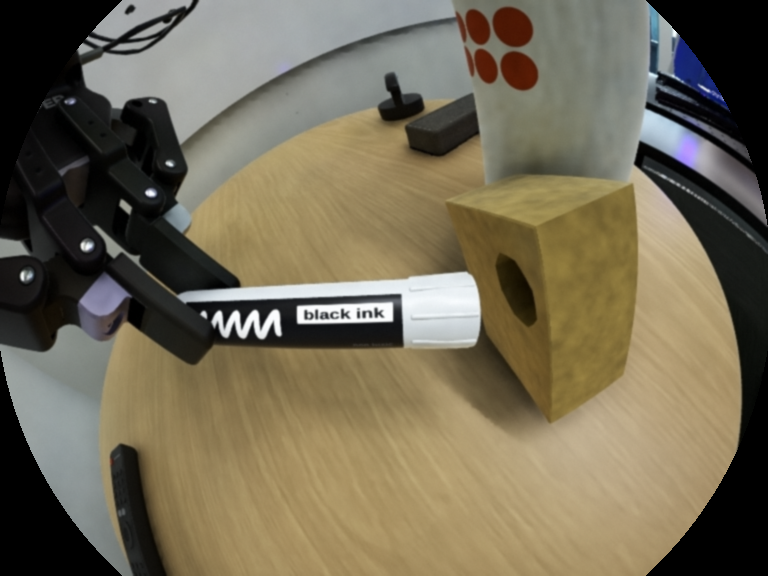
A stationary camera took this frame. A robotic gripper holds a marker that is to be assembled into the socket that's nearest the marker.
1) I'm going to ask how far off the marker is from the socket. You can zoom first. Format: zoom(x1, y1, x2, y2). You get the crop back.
zoom(200, 70, 670, 540)
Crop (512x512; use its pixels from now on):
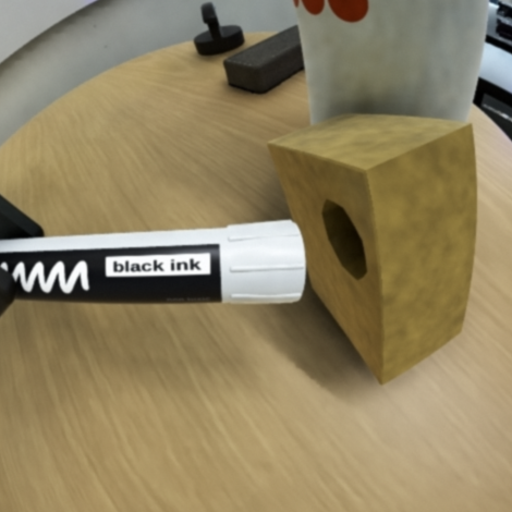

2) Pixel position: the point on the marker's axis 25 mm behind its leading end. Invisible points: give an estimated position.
[190, 266]

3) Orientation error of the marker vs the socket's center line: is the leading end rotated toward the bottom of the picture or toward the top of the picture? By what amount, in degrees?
20.2° down

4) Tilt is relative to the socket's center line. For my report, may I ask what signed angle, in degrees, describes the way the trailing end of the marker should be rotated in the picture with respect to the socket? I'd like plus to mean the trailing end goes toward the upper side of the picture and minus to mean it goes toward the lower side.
-20.2°

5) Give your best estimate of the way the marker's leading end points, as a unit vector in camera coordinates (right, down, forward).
[1.00, -0.04, -0.07]

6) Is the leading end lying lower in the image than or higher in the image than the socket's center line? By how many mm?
0.3 mm higher

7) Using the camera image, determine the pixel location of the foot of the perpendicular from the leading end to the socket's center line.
[291, 264]

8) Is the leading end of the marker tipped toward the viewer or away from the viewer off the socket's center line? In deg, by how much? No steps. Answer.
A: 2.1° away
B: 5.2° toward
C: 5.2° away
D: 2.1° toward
C

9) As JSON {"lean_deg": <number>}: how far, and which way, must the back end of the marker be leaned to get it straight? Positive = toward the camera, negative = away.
{"lean_deg": -5.2}

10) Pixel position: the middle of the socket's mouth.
[343, 240]

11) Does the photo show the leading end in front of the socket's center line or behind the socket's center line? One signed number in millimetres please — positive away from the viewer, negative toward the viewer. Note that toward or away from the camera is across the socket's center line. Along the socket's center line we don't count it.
-6.7

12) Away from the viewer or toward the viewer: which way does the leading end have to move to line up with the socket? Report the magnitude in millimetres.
6.7 mm away

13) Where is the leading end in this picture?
[295, 261]

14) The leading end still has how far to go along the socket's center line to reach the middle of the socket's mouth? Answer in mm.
16.0 mm

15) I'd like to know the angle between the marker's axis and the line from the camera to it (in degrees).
75.7

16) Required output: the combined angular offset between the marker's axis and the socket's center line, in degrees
20.9
